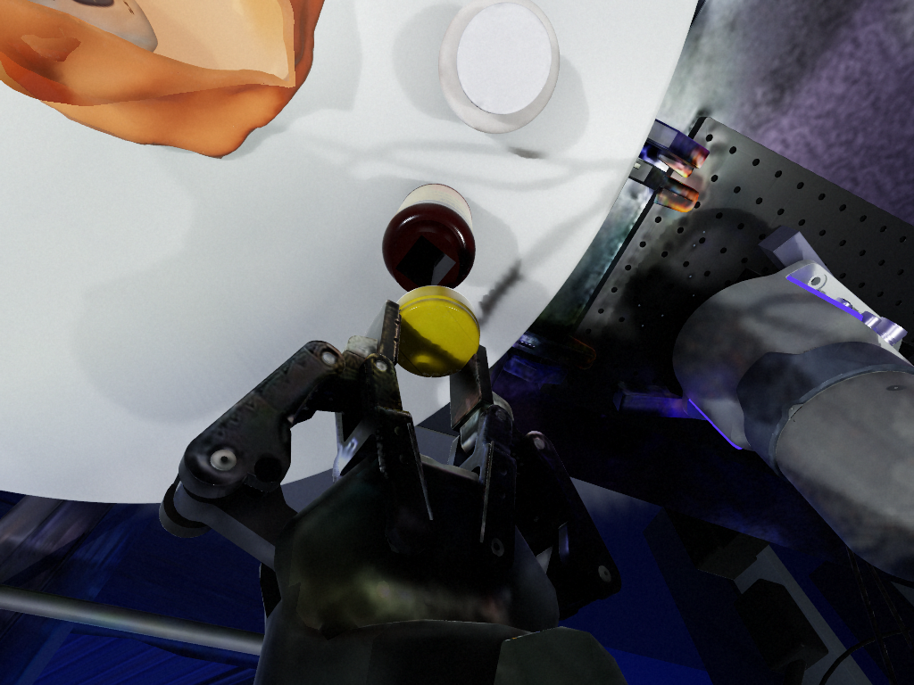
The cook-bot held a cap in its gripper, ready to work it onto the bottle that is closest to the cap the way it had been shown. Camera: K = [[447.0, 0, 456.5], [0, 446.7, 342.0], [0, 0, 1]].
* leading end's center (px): (433, 324)
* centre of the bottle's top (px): (425, 265)
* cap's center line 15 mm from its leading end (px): (434, 343)
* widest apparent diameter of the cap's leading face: 88 px
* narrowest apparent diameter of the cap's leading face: 74 px
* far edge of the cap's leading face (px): (426, 359)
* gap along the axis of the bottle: 23.0 mm
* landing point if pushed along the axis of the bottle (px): (435, 305)
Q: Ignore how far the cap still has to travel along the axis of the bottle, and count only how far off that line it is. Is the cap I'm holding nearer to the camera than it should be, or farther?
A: It's farther than it should be.
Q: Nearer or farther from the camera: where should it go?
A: nearer
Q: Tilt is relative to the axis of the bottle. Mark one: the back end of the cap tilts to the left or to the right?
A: right
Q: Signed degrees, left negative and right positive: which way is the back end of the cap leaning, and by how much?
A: +4.8°
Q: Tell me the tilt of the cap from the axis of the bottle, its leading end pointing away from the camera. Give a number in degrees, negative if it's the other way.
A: -6.5
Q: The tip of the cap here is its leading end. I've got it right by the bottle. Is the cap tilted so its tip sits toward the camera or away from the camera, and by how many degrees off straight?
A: Tip toward the camera, 6.5°
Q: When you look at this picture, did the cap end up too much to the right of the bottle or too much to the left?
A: right
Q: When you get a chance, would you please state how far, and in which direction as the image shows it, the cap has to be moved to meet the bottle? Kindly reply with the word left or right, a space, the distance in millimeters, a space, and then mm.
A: left 8.2 mm
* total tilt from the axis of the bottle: 8.1°
